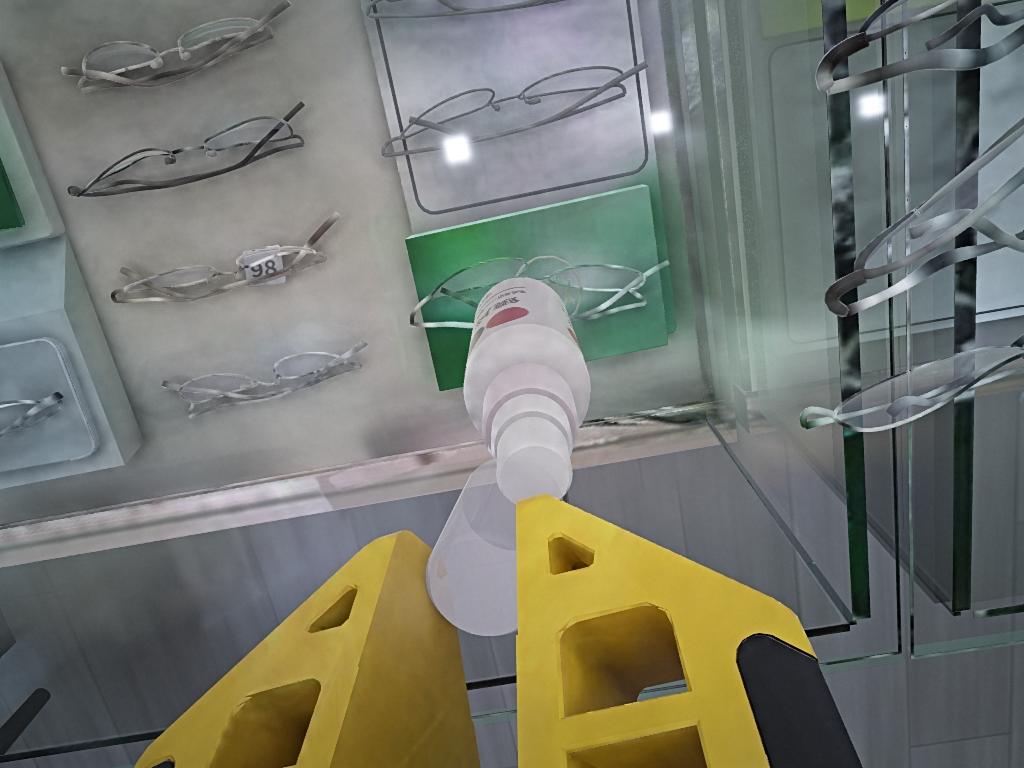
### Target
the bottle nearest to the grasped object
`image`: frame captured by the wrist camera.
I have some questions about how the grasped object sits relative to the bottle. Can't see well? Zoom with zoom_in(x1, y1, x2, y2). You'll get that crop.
zoom_in(380, 410, 600, 630)
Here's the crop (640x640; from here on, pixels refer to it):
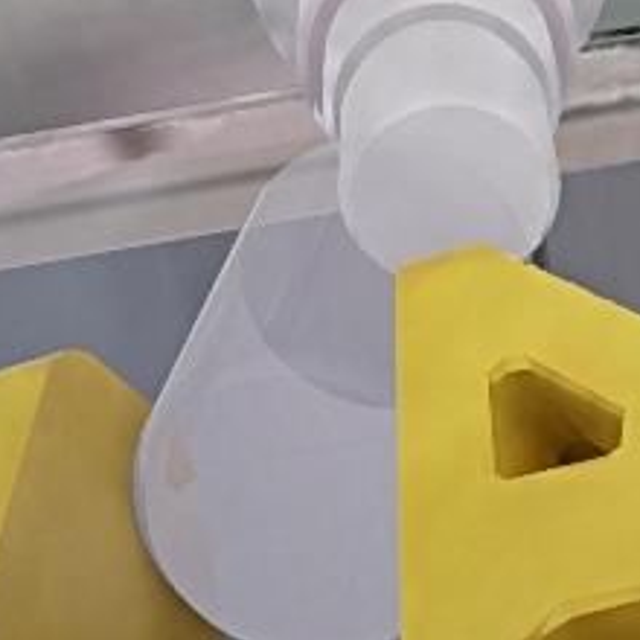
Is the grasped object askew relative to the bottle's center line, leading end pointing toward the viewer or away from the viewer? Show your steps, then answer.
Leading end at (385, 274)
20 mm back along its center line: (320, 460)
If it were straight, that would be at (382, 478)
The difference has a component of 16.3 px toward the viewer
At about 18.96 px/mm, that's 16.3 / 18.96 = 0.9 mm
Its tail end leans asin(0.9 / 20) = 3° that way, so its leading end points away from the viewer
=> Away
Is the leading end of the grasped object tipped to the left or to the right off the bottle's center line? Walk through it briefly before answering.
Leading end at (385, 274)
20 mm back along its center line: (320, 460)
If it were straight, that would be at (382, 478)
The difference has a component of 61.3 px to the left
At about 21.75 px/mm, that's 61.3 / 21.75 = 2.8 mm
Its tail end leans asin(2.8 / 20) = 8° that way, so its leading end points to the right
=> Right
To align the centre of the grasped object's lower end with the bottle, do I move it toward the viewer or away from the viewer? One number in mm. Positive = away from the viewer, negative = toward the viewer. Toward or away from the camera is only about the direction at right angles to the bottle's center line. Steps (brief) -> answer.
Leading end at (385, 274), bottle at (449, 198)
Gap along the axis ≈ 5.1 mm
Pushed straight on, it lands at (386, 232)
Its miss has a component of 33.5 px away from the viewer
Scale that way ≈ 15.91 px/mm
Offset = 33.5 / 15.91 = 2.1 mm
=> -2.1
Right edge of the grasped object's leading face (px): (534, 282)
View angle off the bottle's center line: 25°
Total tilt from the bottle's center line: 8°
